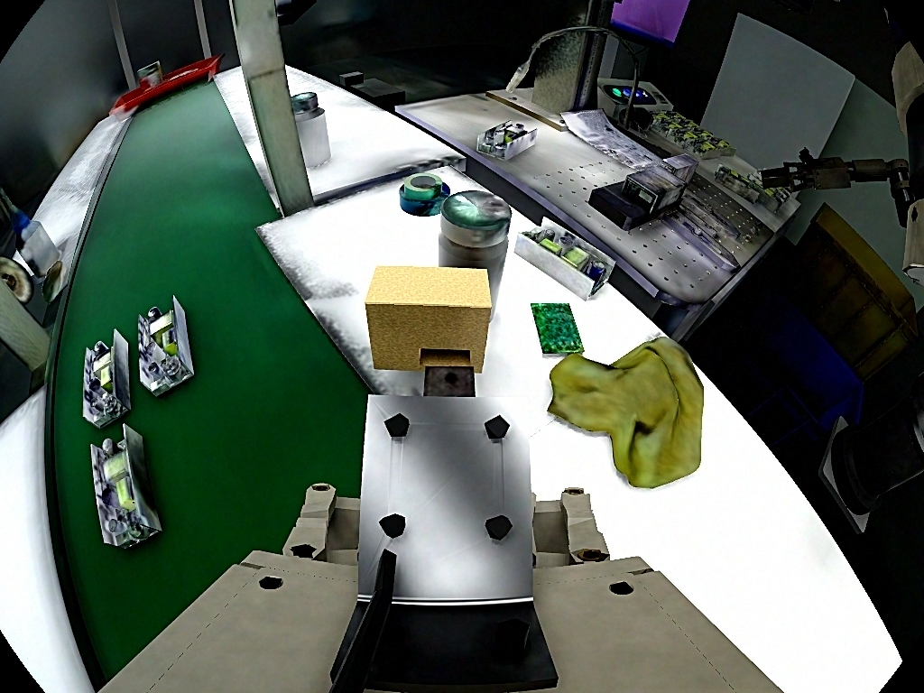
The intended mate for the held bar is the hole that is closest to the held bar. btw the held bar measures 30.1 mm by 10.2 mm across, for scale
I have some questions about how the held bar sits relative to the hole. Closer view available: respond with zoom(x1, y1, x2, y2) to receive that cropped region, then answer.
zoom(390, 300, 500, 410)
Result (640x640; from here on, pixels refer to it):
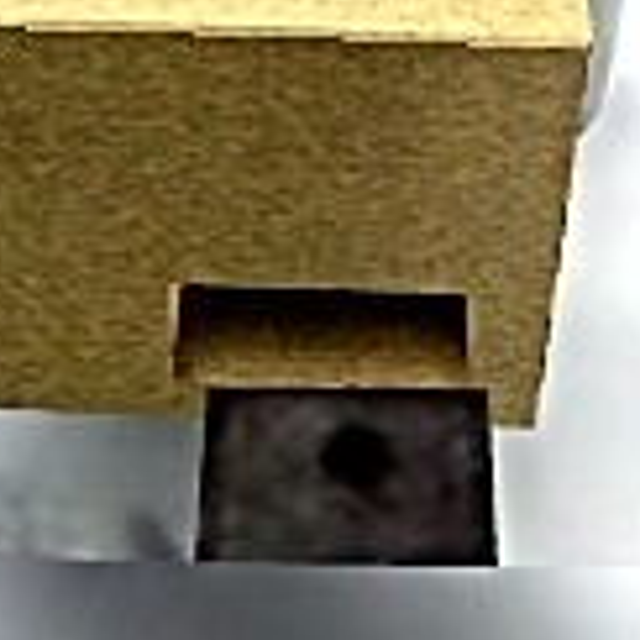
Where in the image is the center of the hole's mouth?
x=322, y=338
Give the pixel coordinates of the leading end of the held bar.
x=347, y=420
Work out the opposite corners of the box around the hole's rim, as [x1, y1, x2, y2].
[169, 284, 479, 389]
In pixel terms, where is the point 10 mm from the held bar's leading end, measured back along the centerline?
x=346, y=489
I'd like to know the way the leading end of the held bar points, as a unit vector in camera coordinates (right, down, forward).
[-0.02, -0.68, 0.73]
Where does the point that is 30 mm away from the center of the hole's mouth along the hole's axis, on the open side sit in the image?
x=318, y=534
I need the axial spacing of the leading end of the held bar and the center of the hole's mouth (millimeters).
21
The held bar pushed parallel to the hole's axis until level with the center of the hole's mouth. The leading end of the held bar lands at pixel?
x=349, y=288
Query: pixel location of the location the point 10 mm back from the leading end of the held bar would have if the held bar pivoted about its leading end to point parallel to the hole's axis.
x=346, y=490
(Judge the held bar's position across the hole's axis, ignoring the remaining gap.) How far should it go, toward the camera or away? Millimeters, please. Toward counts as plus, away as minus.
-8 mm
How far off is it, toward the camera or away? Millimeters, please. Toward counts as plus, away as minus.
+8 mm
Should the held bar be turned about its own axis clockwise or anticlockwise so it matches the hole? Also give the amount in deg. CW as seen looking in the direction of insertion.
2° clockwise
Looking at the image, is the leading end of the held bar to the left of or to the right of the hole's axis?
right
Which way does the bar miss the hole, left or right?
right
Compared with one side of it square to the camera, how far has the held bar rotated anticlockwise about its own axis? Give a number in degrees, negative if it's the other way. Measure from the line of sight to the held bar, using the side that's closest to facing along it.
0
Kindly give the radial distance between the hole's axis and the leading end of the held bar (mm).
9
